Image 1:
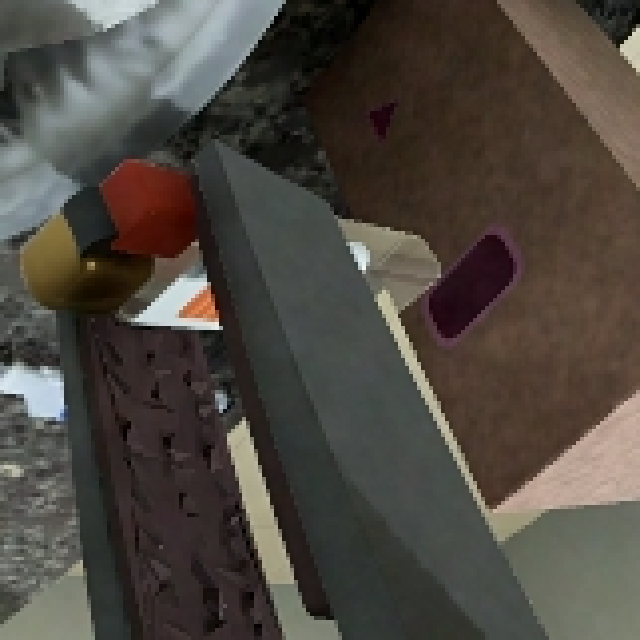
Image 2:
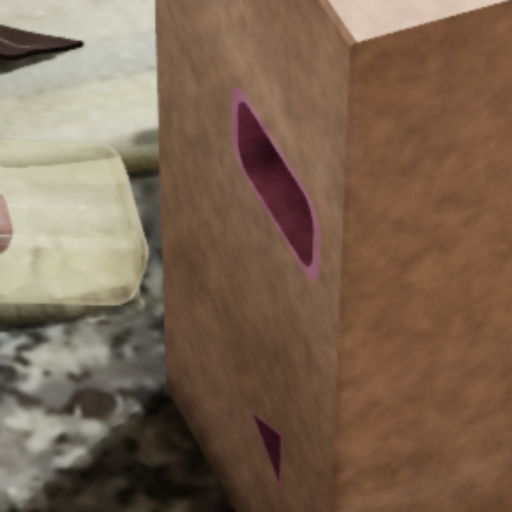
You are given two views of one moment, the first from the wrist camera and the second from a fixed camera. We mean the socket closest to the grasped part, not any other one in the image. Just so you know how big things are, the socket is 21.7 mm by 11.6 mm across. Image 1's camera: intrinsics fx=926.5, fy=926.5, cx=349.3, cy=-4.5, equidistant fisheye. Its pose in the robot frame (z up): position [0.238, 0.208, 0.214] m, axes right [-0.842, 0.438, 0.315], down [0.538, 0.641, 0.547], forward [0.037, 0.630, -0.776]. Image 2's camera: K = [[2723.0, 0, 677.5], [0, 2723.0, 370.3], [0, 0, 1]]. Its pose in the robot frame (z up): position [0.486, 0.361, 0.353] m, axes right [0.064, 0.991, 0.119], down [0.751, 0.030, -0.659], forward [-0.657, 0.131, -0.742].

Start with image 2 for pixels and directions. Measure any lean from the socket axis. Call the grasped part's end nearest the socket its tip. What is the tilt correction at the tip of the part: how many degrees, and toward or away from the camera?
4° toward the camera
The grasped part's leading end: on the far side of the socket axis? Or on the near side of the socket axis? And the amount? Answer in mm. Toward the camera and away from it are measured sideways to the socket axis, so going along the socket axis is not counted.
2.7 mm to the near side
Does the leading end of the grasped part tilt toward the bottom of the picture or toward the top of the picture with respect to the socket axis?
down
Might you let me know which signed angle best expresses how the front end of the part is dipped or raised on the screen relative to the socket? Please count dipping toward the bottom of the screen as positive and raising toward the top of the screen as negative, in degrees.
+18°
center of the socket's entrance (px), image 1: [470, 287]
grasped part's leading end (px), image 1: [395, 287]
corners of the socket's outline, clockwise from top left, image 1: [494, 226], [521, 272], [446, 346], [423, 300]
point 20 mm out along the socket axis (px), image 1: [390, 270]
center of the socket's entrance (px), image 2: [274, 183]
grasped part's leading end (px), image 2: [131, 224]
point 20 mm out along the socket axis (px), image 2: [114, 231]
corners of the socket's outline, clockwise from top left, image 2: [237, 89], [314, 209], [312, 278], [237, 159]
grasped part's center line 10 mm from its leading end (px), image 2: [45, 221]
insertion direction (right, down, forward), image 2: [0.86, -0.30, 0.41]
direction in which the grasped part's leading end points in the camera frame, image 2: [0.88, 0.01, 0.48]
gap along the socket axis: 18.6 mm
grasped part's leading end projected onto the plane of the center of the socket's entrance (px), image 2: [280, 179]
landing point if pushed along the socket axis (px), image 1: [469, 301]
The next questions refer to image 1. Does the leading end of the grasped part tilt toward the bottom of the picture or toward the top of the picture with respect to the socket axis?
up
